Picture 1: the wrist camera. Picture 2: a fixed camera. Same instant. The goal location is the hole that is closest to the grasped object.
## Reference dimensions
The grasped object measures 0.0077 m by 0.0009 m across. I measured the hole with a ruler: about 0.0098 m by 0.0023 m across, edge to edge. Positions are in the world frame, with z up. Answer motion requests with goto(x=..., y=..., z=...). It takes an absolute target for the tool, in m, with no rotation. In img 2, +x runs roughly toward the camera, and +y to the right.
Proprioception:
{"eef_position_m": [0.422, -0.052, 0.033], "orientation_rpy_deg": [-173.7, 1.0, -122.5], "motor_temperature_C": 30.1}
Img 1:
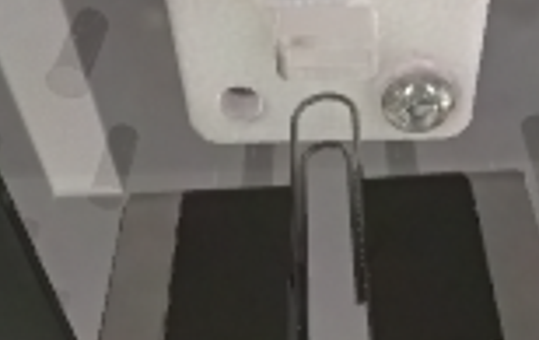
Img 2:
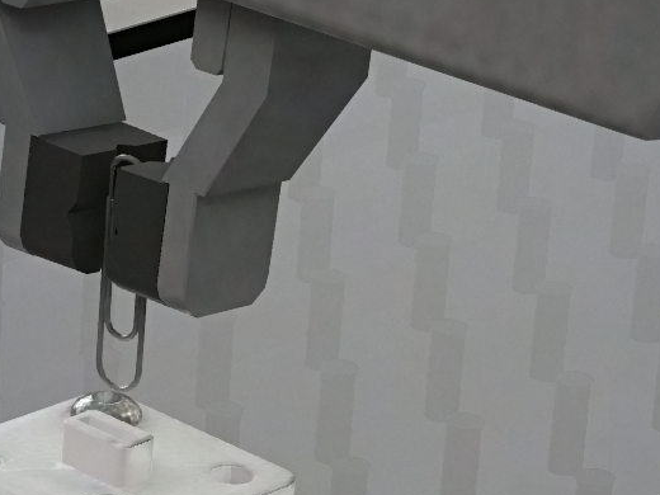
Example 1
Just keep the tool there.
goto(x=0.422, y=-0.052, z=0.033)
